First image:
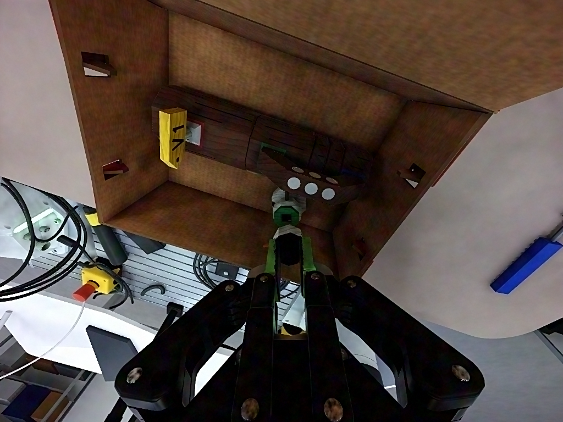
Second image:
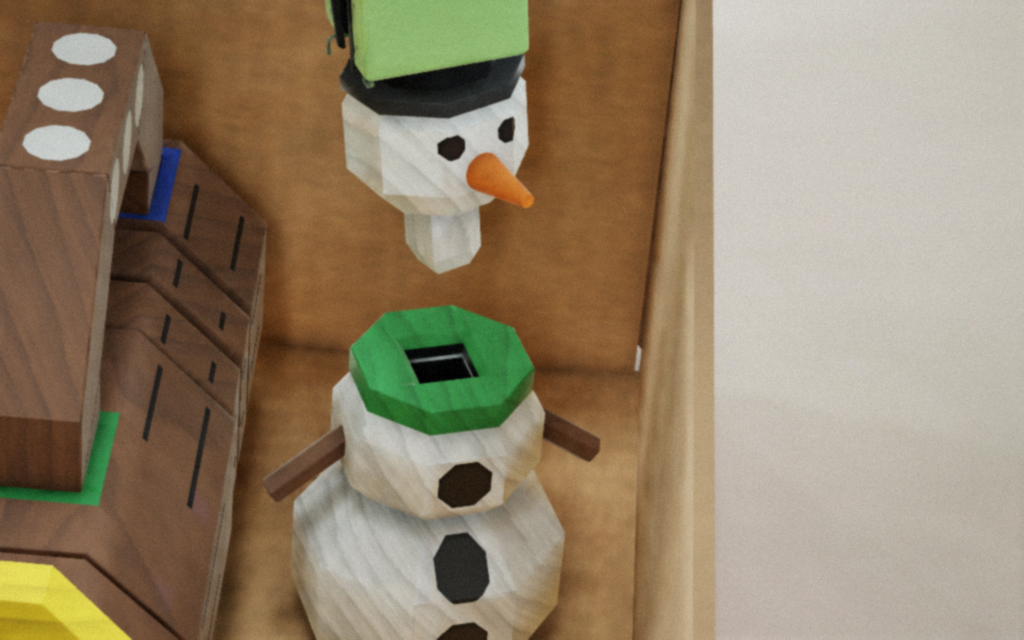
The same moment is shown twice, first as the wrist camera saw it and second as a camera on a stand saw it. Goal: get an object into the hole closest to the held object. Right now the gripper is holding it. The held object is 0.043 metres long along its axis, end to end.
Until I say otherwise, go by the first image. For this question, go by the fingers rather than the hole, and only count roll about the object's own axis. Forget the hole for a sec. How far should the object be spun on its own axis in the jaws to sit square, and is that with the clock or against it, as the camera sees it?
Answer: 16 degrees with the clock

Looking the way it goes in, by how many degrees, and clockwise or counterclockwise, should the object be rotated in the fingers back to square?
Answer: It should be rotated 16° clockwise back to square.

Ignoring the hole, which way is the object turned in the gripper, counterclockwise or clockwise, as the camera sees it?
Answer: It's turned counterclockwise in the gripper.

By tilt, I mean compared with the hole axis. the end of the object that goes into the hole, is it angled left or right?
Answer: left

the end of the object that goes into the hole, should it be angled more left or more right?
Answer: right

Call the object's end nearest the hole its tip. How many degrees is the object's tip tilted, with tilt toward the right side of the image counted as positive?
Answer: -6°

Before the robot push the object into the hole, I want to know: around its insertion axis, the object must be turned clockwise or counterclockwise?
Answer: Clockwise

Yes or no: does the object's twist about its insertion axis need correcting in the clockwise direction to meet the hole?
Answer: Yes

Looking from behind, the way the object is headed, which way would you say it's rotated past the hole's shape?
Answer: Counterclockwise.

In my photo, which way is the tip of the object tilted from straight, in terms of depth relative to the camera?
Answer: Away from the camera

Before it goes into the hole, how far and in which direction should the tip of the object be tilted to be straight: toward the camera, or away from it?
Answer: 6° toward the camera

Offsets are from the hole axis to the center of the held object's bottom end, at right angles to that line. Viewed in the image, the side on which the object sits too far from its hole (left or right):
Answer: Right

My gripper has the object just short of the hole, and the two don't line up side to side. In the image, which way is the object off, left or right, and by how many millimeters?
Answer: Right, 3 mm
